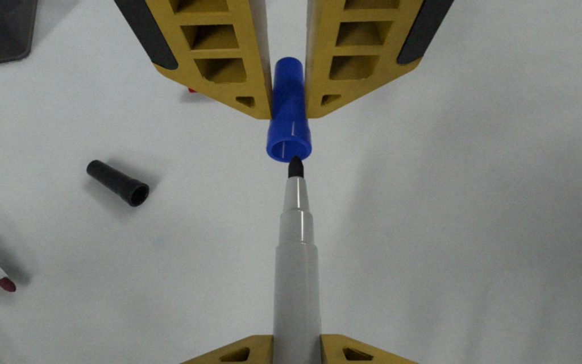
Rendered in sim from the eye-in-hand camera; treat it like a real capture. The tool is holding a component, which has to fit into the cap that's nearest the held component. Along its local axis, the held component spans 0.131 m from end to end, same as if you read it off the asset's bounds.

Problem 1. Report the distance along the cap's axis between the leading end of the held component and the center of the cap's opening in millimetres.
2 mm

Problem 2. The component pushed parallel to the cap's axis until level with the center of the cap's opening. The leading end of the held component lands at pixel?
[295, 150]

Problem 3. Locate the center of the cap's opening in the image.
[289, 151]

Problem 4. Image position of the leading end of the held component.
[295, 155]

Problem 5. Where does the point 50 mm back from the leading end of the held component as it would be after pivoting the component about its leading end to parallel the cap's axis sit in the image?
[298, 333]

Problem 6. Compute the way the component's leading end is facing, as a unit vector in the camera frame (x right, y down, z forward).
[0.00, -0.87, 0.49]

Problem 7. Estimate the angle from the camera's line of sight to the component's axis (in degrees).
57°

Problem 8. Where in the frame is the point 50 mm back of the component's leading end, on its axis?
[297, 334]
